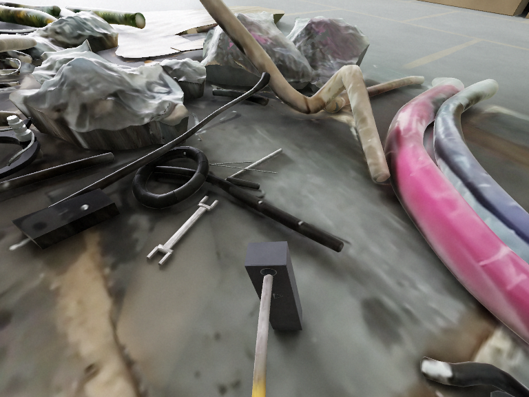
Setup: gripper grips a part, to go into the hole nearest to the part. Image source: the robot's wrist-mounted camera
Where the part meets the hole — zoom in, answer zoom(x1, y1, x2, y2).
zoom(210, 240, 310, 340)
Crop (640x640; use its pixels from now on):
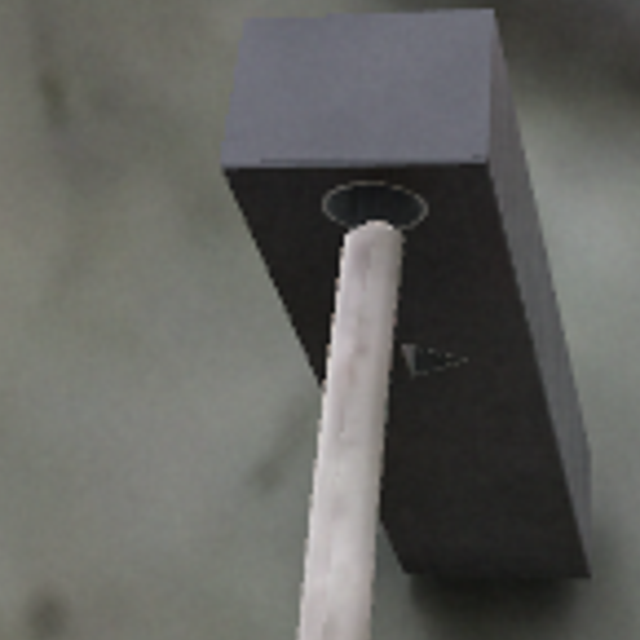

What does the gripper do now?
Swing the part's back end 3° toward the viewer, pivoting on its leading end. Shift the part 9.6 mm away from the viewer. Then slide it straight in.

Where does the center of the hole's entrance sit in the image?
[374, 207]

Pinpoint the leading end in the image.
[375, 229]

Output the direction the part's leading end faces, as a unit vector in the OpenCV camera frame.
[0.10, -0.73, 0.68]

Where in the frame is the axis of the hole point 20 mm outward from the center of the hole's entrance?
[354, 423]

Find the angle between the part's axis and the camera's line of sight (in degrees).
64

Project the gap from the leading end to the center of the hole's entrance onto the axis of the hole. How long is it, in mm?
7.5 mm

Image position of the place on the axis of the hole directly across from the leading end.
[367, 283]

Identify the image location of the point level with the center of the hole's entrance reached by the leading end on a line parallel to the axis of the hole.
[382, 151]

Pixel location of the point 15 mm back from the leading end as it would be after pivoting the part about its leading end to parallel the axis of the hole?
[359, 403]

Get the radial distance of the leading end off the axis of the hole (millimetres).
9.6
